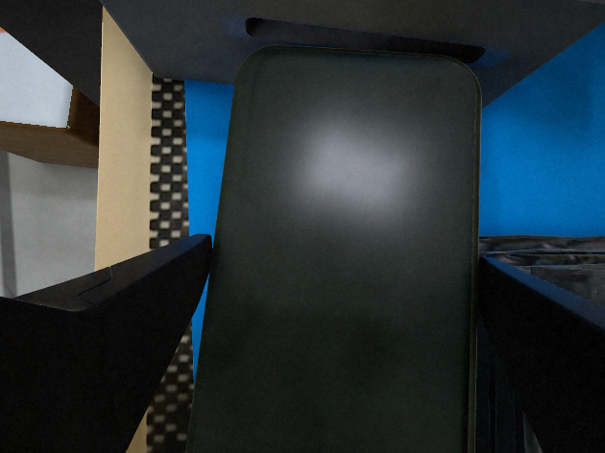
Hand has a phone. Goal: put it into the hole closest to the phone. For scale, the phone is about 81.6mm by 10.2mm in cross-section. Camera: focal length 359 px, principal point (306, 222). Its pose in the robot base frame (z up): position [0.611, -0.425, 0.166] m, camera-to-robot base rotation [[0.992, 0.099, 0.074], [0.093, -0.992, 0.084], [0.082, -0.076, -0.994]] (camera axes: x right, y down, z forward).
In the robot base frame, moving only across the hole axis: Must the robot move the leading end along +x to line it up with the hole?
yes
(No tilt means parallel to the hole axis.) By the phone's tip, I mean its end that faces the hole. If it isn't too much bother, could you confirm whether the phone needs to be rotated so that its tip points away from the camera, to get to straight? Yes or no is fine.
No
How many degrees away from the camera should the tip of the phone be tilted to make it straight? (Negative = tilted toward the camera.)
-4.0°
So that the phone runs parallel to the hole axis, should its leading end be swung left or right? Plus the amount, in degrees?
right, 0.4 degrees
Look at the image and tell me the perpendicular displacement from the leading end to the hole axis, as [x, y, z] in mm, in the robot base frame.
[2.0, 0.0, 0.5]
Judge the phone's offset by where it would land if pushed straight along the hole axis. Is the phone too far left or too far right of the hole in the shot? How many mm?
Left, 2.1 mm
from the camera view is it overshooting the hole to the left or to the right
to the left
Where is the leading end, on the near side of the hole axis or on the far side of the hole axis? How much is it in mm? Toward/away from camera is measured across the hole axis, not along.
far side, 0.1 mm
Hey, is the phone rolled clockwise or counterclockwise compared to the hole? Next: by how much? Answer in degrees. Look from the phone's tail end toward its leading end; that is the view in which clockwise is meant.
counterclockwise, 5.9 degrees
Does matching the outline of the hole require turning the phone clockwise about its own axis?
yes
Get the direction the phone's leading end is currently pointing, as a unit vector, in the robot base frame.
[0.01, 1.00, -0.07]
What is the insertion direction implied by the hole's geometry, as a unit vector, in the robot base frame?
[0.00, 1.00, 0.00]
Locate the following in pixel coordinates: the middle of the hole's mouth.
(365, 42)
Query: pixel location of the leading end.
(358, 54)
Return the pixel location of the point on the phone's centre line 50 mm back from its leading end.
(347, 196)
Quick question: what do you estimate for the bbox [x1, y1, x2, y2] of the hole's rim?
[246, 18, 484, 63]
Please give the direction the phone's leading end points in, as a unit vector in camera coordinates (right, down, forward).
[0.09, -0.98, 0.15]
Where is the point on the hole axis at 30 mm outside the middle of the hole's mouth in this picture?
(358, 126)
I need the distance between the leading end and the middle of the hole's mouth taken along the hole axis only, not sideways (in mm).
4.7 mm
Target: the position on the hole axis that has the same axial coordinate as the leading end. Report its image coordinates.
(364, 54)
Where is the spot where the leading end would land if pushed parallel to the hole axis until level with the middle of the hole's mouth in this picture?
(359, 42)
